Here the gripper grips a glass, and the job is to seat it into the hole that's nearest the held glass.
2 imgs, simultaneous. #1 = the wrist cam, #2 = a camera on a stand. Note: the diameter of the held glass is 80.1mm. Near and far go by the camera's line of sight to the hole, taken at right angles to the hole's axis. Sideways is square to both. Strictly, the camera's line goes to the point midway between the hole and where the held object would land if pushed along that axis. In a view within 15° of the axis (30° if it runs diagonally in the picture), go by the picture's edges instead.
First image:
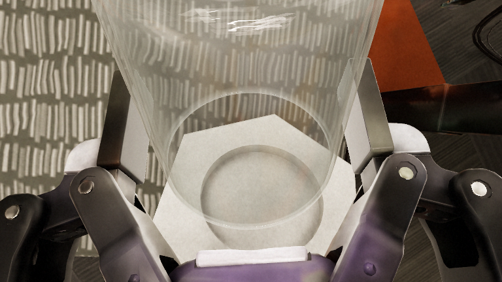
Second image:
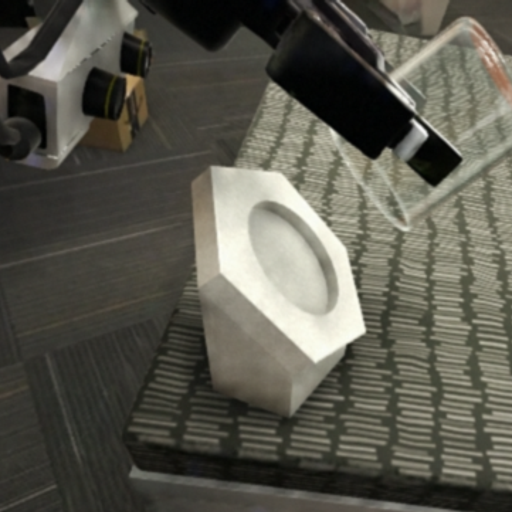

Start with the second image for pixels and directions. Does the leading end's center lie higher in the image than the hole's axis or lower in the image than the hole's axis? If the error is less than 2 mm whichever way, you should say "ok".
Higher
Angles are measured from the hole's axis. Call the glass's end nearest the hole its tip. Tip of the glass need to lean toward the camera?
No
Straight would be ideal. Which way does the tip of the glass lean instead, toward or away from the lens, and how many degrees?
Toward the lens, 7°
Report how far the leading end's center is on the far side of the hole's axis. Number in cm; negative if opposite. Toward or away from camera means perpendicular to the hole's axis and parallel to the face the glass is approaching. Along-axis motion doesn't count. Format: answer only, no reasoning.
1.09
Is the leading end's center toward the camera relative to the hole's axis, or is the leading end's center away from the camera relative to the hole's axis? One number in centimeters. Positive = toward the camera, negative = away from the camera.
-1.09
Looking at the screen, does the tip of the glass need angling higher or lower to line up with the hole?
Higher
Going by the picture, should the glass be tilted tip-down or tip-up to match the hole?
tip-up
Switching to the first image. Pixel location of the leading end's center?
(248, 149)
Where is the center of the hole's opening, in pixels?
(262, 194)
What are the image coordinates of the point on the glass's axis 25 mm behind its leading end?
(246, 114)
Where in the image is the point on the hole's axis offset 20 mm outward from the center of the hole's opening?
(267, 180)
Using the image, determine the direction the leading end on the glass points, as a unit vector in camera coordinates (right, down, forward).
[0.02, 0.60, 0.80]
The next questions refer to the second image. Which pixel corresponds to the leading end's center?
(370, 176)
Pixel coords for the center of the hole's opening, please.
(297, 257)
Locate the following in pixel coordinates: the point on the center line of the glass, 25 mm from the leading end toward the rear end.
(403, 150)
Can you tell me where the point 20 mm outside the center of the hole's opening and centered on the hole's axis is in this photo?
(320, 242)
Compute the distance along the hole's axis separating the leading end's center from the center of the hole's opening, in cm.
6.75
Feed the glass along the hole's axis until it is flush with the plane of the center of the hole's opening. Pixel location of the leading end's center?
(289, 231)
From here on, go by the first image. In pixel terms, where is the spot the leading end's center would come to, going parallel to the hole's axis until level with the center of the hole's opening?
(237, 207)
